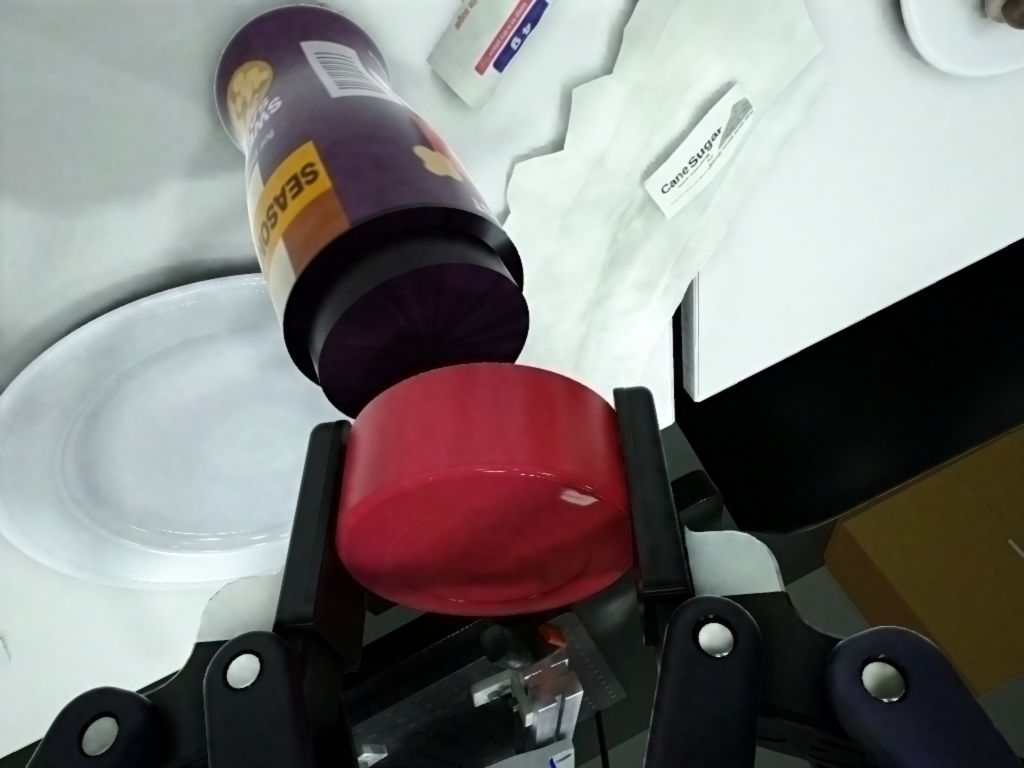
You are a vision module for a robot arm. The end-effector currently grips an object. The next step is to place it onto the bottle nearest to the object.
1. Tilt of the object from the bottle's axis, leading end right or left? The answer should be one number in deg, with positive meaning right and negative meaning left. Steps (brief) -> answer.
Leading end at (488,454)
20 mm back along its center line: (489,556)
If it were straight, that would be at (534,548)
The difference has a component of 43.1 px left
At about 6.2 px/mm, that's 43.1 / 6.2 = 7.0 mm
Its rear end leans asin(7.0 / 20) = 20° that way, so its leading end points right
So: 20

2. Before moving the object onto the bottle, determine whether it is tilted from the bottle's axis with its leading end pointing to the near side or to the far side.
far side

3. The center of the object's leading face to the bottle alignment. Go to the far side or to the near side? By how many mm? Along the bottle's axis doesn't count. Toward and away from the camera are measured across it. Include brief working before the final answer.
Leading end at (488,454), bottle at (429,352)
Gap along the axis ≈ 22.5 mm
Pushed straight on, it lands at (445,367)
Its miss has a component of 21.3 px to the far side
Scale that way ≈ 3.34 px/mm
Offset = 21.3 / 3.34 = 6.4 mm
So: near side, 6.4 mm
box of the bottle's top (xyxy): [317, 262, 529, 426]
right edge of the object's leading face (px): (625,431)
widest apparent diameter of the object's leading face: 278 px
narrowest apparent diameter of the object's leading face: 163 px
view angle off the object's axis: 55 degrees
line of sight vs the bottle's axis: 49 degrees
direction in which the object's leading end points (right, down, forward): [-0.03, -0.75, 0.66]
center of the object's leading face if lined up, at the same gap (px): (471,441)
